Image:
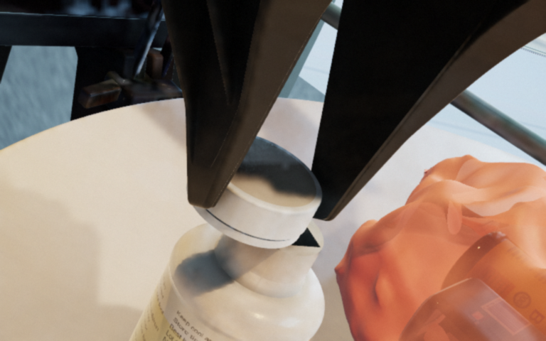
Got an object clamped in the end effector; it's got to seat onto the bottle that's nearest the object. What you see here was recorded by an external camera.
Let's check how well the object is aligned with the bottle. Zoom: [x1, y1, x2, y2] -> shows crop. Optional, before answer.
[40, 1, 380, 341]
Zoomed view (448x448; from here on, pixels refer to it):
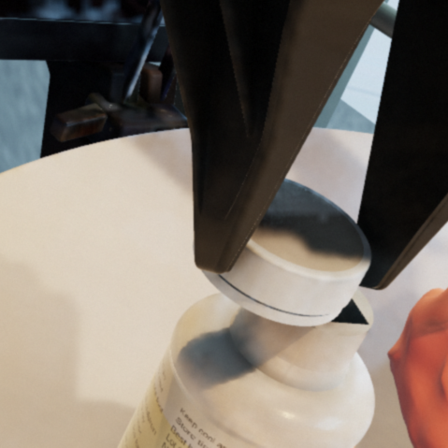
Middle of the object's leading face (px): (269, 270)
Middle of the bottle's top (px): (318, 294)
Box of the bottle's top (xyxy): [260, 255, 373, 335]
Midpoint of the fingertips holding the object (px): (297, 279)
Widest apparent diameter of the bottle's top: 124 px
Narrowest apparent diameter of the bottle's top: 61 px
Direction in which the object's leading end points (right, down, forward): [-0.41, 0.78, 0.47]
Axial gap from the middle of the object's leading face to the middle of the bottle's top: 8.5 mm
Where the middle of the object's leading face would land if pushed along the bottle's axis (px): (254, 298)
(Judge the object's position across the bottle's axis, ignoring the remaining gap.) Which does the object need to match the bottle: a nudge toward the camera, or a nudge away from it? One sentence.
It needs a nudge away from the camera.
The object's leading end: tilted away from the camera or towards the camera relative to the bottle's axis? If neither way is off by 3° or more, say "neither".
neither
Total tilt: 1°
